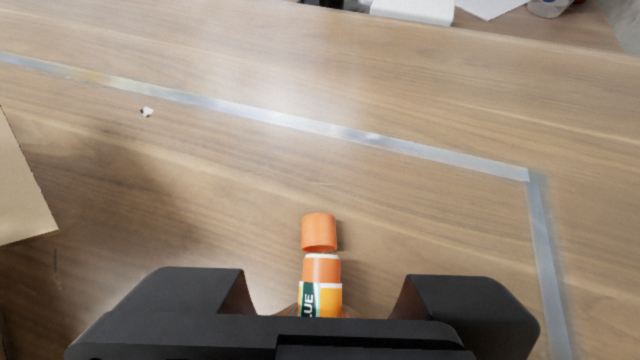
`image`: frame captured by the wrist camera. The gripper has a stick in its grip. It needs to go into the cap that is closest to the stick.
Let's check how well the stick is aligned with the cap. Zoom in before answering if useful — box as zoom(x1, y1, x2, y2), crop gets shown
zoom(260, 220, 380, 340)
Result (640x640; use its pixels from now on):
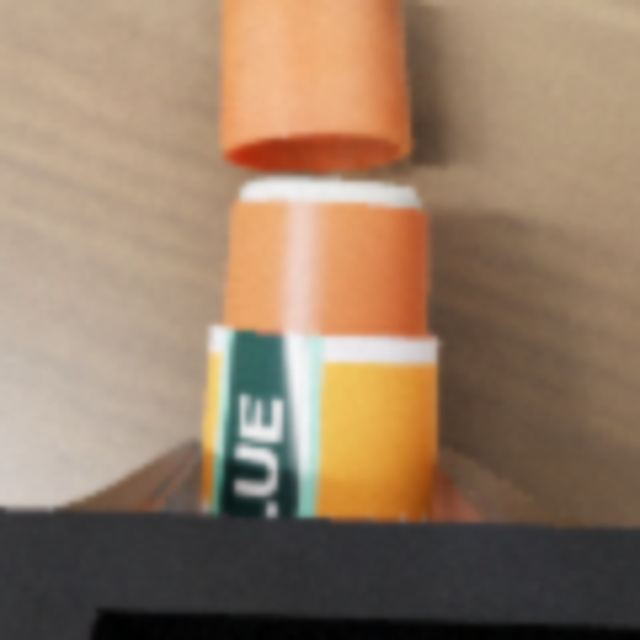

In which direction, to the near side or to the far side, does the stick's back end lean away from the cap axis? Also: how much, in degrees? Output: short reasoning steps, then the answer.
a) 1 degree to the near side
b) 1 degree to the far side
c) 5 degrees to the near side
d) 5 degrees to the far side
If it were straight, the stick would be seen about 80° from end-on
It's seen about 85° from end-on
Its back end leans 85 - 80 = 5° to the far side, so its leading end points to the near side
Final answer: d

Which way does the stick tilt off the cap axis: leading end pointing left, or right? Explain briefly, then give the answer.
Leading end at (331, 187)
30 mm back along its center line: (319, 456)
If it were straight, that would be at (341, 458)
The difference has a component of 21.7 px left
At about 8.59 px/mm, that's 21.7 / 8.59 = 2.5 mm
Its back end leans asin(2.5 / 30) = 5° that way, so its leading end points right
Final answer: right

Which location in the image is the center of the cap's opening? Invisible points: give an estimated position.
(316, 154)

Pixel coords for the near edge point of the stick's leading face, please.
(330, 179)

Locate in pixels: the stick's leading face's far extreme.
(331, 194)

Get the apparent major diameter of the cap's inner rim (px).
174

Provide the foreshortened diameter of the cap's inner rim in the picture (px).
36

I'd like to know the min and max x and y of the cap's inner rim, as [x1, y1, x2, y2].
[230, 135, 404, 171]

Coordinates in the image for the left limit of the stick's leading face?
(242, 183)

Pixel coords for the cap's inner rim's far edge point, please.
(317, 171)

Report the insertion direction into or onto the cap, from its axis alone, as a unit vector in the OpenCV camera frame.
[-0.03, -0.88, 0.48]

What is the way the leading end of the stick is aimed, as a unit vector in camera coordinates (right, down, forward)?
[0.05, -0.92, 0.40]

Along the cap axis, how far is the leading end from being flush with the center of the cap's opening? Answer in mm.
7.6 mm

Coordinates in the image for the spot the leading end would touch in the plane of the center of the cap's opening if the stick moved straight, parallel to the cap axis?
(329, 127)
